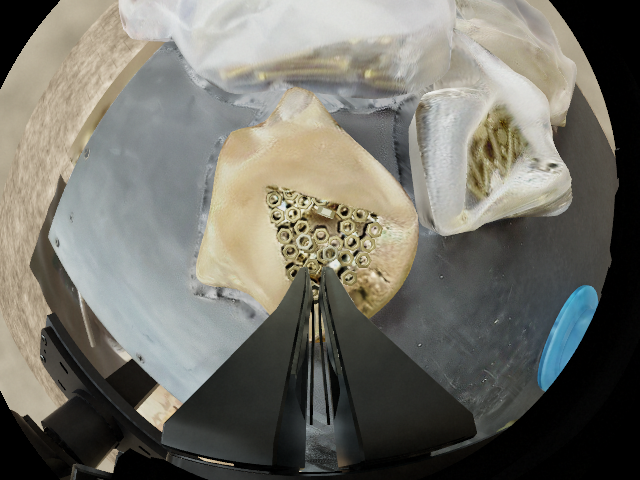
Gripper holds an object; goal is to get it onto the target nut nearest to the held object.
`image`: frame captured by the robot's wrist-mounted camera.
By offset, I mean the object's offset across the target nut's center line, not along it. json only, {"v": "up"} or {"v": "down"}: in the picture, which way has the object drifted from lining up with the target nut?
{"v": "down"}

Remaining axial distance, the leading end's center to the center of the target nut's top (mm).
Hard to tell from nearly end-on: roughly 14 to 28 mm. A look from the side would settle it.
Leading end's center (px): [314, 292]
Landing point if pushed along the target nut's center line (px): [314, 282]
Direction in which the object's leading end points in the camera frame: [-0.02, -0.04, 1.00]

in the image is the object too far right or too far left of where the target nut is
too far right

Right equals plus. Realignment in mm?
-1 mm

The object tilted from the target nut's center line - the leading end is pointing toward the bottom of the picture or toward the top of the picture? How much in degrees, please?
Unclear from this view: probably between 12 degrees up and 21 degrees down. I'd look again from closer, or from another side.
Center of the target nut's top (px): [311, 267]
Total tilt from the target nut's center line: 0 degrees
